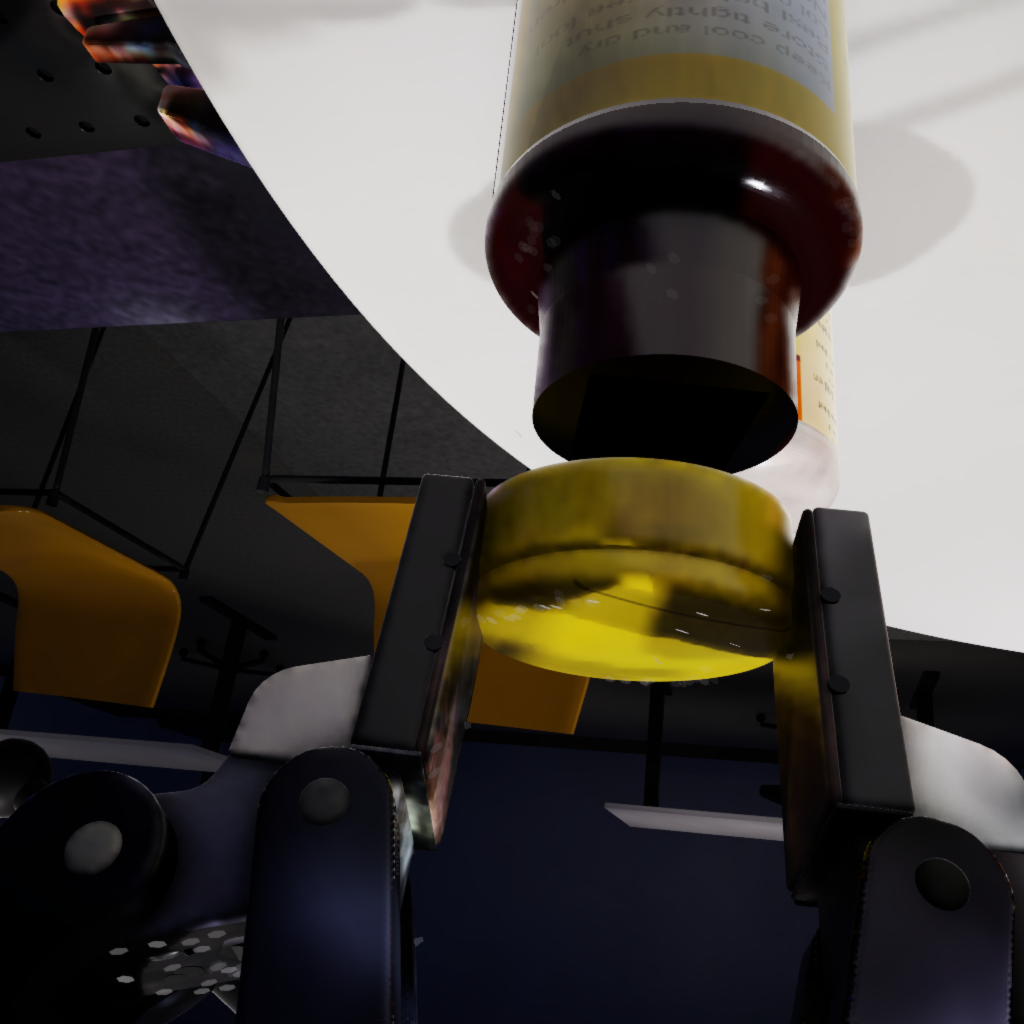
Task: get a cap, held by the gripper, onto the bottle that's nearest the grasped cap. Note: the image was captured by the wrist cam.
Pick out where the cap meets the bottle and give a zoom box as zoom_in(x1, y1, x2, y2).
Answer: zoom_in(370, 180, 980, 790)
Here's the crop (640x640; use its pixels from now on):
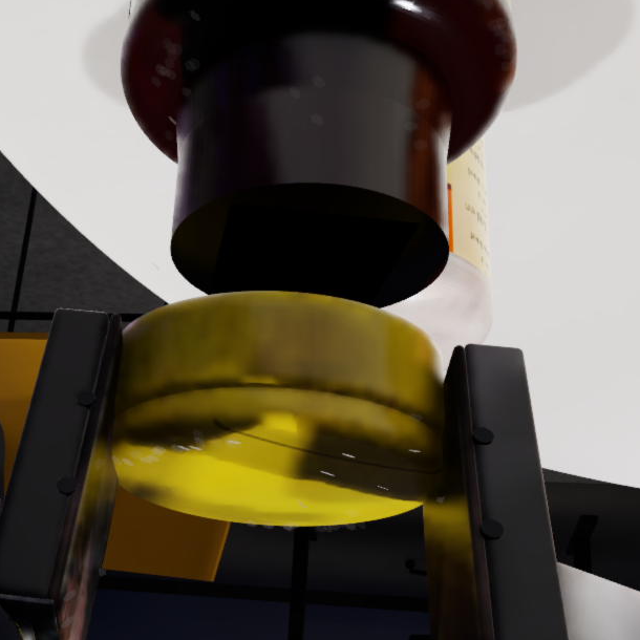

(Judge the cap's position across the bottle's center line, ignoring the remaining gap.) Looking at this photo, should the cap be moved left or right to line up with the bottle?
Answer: It should be moved right.

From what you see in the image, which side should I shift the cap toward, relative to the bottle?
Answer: The right

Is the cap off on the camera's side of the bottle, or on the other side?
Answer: the other side

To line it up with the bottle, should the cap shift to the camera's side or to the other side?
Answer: the camera's side

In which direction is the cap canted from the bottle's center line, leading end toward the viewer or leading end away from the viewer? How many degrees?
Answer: 1° away
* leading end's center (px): (274, 367)
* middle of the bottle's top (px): (306, 258)
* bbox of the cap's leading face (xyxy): [113, 290, 442, 424]
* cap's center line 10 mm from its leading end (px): (271, 443)
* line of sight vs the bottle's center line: 61°
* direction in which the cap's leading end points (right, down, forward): [0.09, -0.91, 0.41]

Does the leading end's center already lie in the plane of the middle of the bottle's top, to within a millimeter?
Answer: no
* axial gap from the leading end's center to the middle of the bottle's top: 11 mm
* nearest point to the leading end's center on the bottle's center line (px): (304, 340)
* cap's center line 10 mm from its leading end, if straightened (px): (271, 444)
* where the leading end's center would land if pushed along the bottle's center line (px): (278, 288)
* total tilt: 1°
